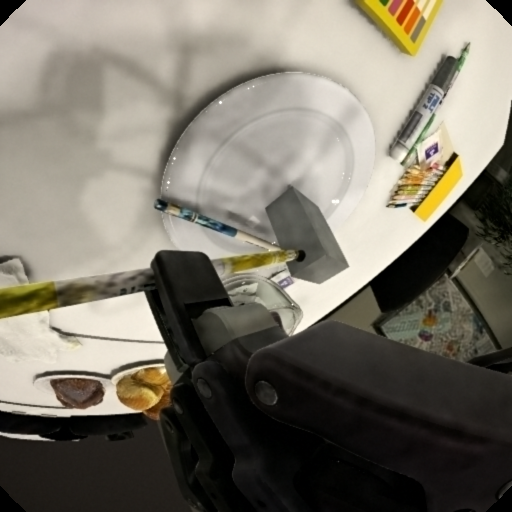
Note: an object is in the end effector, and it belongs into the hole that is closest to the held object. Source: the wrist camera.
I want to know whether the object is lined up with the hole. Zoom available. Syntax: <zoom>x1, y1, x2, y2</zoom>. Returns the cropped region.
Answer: <zoom>250, 210, 350, 310</zoom>
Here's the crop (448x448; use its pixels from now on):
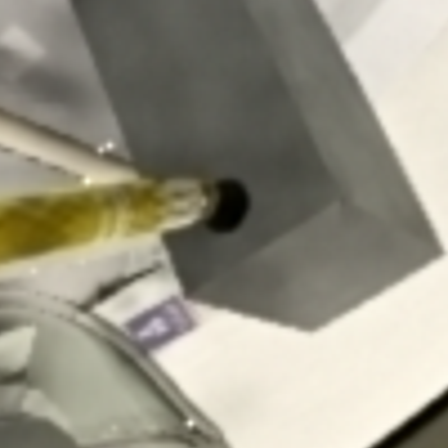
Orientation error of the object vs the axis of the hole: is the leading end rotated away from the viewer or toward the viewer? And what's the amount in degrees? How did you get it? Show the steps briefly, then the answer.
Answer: Leading end at [199, 196]
30 mm back along its center line: [95, 214]
If it were straight, that would be at [72, 143]
The difference has a component of 39.2 px toward the viewer
At about 5.95 px/mm, that's 39.2 / 5.95 = 6.6 mm
Its tail end leans asin(6.6 / 30) = 13° that way, so its leading end points away from the viewer
Answer: away, 13 deg
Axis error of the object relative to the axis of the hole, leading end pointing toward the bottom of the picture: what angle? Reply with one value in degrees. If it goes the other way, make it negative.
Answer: -14
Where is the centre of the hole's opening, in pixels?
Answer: [224, 205]
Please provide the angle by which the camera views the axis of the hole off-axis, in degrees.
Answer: 34 deg
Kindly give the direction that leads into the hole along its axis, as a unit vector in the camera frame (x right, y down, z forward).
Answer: [0.66, 0.22, 0.72]
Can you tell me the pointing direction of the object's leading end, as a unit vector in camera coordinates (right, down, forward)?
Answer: [0.57, -0.08, 0.82]
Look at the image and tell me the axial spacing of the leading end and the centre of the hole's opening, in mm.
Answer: 7.6 mm
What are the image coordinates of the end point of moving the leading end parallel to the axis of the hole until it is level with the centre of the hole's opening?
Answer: [226, 207]
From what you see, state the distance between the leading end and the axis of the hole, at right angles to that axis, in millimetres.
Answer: 0.3 mm
